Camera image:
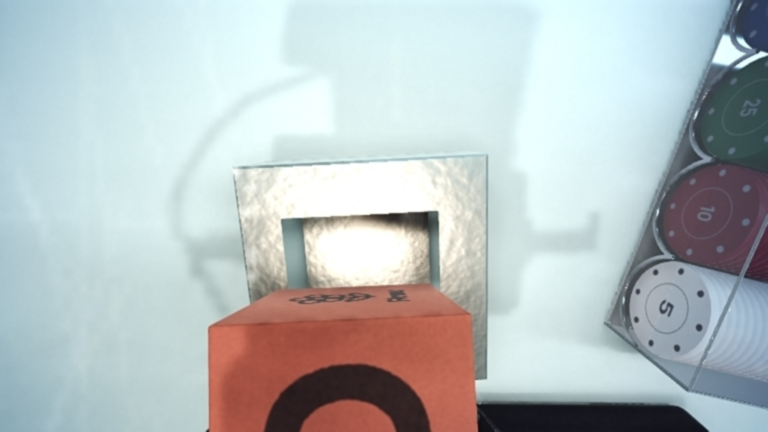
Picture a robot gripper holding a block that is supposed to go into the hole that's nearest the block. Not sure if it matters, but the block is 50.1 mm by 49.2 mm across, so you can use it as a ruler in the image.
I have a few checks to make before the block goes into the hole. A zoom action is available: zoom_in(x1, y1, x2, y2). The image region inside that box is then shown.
zoom_in(140, 52, 520, 432)
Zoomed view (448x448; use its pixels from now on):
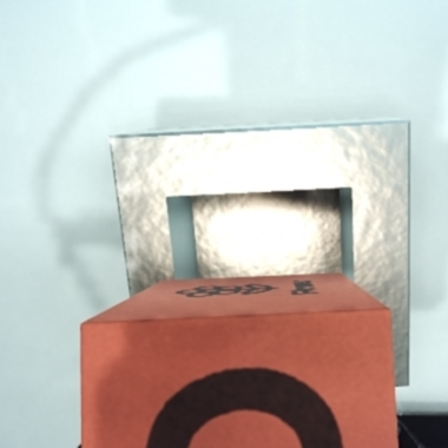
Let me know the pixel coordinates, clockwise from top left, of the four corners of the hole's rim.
(165, 196), (352, 186), (355, 353), (183, 361)
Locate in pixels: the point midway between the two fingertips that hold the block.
(252, 391)
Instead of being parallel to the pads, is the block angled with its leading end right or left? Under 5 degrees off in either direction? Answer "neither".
neither
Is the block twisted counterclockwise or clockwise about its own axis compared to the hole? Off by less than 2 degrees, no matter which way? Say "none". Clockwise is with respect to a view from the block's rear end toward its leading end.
none
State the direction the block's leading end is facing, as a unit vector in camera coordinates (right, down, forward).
[-0.03, 0.07, 1.00]
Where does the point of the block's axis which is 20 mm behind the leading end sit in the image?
(251, 395)
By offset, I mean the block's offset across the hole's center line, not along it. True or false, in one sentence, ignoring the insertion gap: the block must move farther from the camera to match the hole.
False, it must not move farther from the camera.
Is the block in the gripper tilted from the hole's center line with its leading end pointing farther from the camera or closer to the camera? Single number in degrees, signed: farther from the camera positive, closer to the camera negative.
15
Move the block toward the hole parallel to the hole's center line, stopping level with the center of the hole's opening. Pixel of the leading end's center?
(258, 343)
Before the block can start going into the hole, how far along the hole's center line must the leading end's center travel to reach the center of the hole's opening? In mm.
11.9 mm
